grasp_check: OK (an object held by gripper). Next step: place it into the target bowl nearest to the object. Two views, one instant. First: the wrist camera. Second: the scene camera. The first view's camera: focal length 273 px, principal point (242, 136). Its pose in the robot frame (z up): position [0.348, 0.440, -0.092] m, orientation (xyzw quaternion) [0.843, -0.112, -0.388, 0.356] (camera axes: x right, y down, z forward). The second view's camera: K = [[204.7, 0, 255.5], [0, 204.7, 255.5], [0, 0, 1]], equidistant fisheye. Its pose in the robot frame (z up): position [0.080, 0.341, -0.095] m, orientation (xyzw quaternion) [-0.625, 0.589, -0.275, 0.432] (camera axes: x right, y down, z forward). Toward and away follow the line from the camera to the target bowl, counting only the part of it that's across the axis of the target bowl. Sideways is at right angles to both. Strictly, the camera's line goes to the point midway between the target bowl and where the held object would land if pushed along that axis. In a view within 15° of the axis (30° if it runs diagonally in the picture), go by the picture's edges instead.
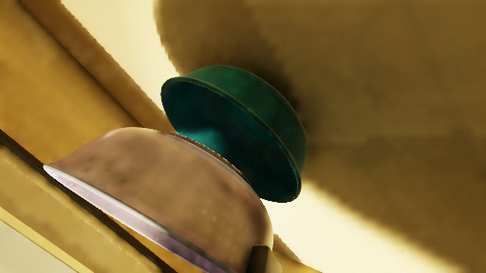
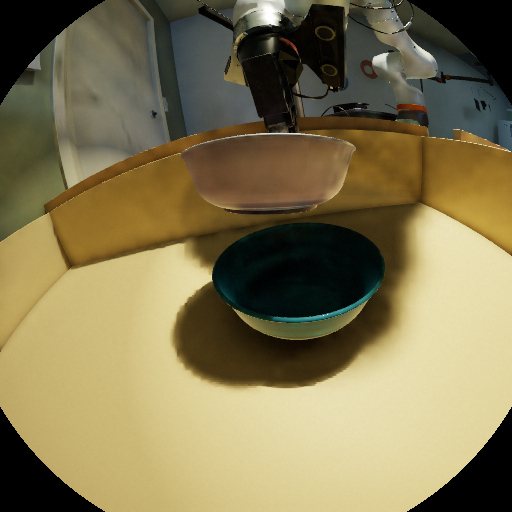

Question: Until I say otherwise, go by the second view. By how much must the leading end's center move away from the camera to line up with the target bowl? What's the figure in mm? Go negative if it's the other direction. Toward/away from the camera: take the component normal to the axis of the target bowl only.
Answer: -22.9
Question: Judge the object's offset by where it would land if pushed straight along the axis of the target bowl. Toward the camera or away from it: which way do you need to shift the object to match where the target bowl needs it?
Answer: Toward
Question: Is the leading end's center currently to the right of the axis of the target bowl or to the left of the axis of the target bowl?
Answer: Left
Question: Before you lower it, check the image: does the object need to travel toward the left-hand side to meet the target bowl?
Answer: No
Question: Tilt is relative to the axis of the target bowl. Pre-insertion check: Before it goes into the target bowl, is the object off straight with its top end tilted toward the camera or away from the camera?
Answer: Its top end is tilted 6° away from the camera.
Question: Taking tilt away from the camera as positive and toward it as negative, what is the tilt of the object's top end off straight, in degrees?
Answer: +6°
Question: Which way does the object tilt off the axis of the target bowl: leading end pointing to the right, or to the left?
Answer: Left
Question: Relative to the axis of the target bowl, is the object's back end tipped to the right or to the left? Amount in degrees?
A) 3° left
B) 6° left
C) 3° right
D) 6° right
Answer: D
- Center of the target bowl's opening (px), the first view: (224, 147)
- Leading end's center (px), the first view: (201, 170)
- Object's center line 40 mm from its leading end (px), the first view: (158, 236)
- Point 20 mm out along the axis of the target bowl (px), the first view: (206, 169)
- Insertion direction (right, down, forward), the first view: [0.57, -0.69, 0.45]
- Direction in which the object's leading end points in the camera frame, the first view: [0.45, -0.76, 0.47]
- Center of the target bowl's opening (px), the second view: (297, 255)
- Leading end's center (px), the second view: (270, 205)
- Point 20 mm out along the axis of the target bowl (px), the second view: (295, 228)
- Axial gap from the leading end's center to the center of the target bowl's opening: 30.6 mm
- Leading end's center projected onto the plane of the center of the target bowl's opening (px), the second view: (275, 243)
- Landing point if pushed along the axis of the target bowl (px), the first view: (233, 133)
